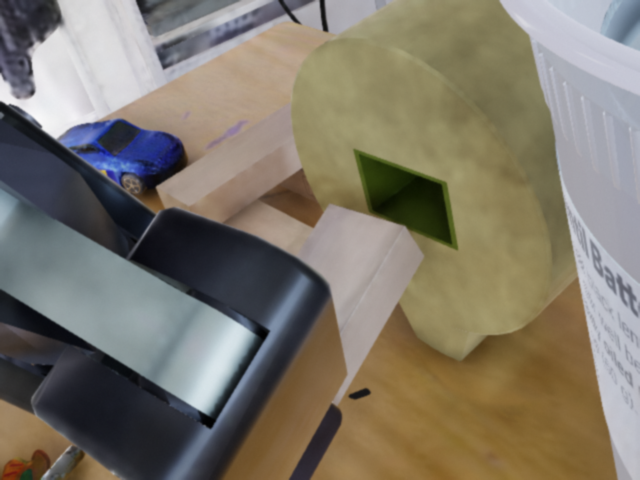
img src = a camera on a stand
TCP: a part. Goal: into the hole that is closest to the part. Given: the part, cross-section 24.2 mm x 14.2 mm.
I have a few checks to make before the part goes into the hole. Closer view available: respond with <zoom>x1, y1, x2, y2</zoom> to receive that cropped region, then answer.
<zoom>280, 110, 510, 340</zoom>
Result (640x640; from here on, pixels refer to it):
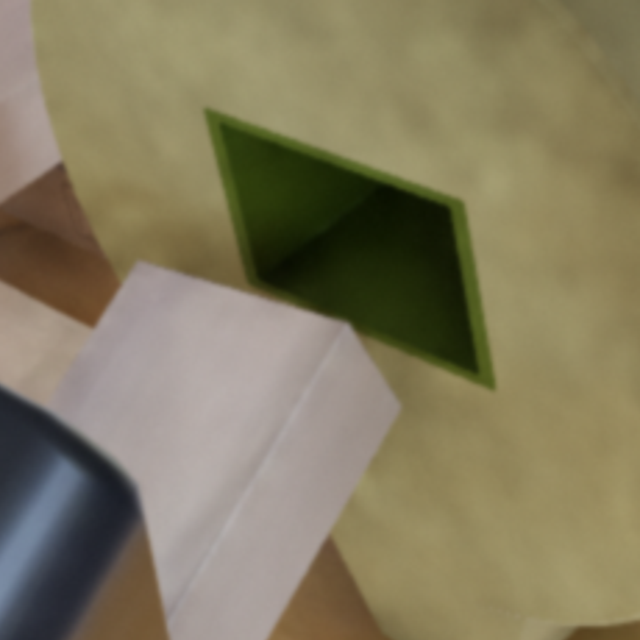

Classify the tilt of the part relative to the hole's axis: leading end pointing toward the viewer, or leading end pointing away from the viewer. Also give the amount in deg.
8.2 degrees toward

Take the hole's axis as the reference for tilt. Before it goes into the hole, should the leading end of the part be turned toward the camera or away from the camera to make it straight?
away

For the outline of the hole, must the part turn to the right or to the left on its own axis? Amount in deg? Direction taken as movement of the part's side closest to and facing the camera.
1.7 degrees left

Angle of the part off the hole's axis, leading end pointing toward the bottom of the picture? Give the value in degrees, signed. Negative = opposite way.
-19.3

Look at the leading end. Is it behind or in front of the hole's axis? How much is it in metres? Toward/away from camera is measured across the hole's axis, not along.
0.002 m behind

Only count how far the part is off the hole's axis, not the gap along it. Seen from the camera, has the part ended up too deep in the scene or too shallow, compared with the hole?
Too deep

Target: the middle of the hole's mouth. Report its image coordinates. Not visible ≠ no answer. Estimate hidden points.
(346, 246)

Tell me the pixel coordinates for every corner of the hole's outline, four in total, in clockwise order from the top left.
(218, 121), (450, 206), (479, 376), (257, 280)

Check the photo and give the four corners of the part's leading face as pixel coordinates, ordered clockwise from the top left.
(137, 257), (349, 321), (404, 406), (198, 340)

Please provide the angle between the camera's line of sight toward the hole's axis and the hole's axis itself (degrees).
58.1

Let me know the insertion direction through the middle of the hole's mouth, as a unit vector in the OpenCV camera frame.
[0.72, -0.55, 0.42]

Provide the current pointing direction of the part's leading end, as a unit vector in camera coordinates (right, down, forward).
[0.51, -0.81, 0.28]

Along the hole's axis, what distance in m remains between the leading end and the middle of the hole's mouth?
0.011 m

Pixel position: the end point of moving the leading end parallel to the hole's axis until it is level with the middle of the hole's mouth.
(350, 267)

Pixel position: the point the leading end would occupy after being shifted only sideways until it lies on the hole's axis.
(264, 310)

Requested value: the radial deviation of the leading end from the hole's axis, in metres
0.003
